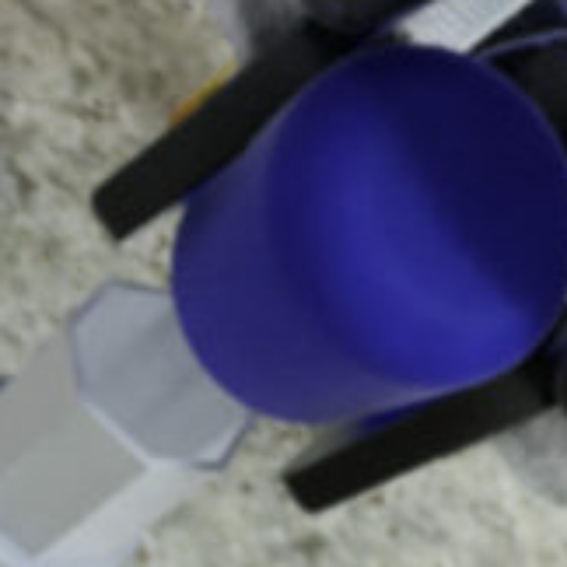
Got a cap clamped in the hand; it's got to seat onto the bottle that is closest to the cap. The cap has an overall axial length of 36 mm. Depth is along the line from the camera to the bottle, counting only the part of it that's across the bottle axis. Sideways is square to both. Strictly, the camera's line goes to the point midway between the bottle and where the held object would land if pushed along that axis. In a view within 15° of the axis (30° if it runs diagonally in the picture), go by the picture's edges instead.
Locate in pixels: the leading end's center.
(307, 283)

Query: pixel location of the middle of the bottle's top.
(165, 372)

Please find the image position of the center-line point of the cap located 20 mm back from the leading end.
(382, 242)

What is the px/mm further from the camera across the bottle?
5.2

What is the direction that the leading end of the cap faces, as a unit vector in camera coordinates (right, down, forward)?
[-0.38, 0.09, 0.92]

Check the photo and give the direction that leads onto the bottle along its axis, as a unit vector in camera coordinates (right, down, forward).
[-0.61, 0.43, 0.67]

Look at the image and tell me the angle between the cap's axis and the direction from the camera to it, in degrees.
27.9

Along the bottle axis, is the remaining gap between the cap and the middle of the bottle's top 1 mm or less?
no

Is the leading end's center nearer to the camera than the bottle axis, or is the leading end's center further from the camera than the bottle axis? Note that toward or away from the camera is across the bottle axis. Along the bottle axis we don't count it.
further

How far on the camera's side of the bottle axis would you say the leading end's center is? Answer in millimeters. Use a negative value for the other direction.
-8.1

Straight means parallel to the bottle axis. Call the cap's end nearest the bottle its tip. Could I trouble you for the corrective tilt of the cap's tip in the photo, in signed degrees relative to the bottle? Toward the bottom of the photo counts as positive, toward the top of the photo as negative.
+4.7°

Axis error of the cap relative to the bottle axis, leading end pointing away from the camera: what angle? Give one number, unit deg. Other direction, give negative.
+27.0

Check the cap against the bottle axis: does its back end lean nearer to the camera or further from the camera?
nearer
